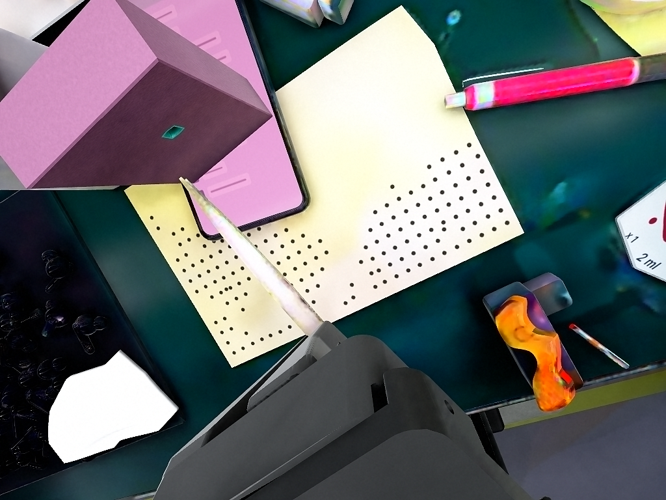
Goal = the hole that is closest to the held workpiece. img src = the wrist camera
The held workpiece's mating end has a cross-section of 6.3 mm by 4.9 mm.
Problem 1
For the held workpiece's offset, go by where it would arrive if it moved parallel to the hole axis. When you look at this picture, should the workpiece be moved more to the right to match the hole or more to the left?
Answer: right

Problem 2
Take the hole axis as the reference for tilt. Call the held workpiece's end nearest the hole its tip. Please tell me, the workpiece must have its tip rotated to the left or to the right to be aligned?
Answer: To the right.

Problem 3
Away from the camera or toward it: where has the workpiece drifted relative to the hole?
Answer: Away from it

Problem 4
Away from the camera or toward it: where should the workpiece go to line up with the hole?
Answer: Toward it

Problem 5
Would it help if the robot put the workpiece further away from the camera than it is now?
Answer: No
